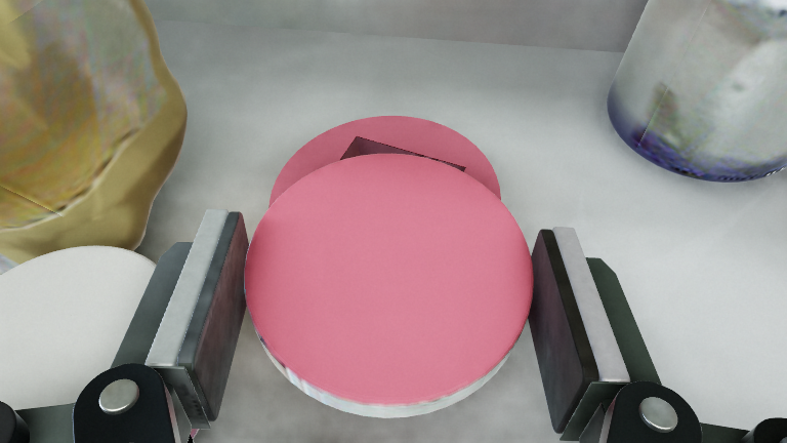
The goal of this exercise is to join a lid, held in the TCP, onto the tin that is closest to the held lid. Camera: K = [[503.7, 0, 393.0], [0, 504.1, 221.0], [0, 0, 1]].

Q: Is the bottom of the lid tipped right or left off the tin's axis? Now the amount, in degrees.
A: left, 5°

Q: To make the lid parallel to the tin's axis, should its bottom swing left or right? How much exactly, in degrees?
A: right, 5°

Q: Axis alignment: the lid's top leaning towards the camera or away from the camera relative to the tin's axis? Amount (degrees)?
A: towards, 2°

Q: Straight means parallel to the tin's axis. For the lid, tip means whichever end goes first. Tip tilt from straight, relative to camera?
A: 2° away from the camera.

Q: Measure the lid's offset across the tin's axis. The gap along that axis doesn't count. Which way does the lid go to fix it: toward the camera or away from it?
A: Away from the camera, 30.0 mm.

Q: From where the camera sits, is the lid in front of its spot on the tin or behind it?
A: in front
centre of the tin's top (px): (383, 193)
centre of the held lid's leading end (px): (389, 275)
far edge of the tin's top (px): (372, 116)
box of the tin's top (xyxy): [268, 115, 501, 297]
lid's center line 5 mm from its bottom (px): (389, 264)
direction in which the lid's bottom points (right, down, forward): [-0.02, 0.58, 0.81]
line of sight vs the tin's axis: 40°
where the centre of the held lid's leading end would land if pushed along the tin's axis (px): (390, 286)
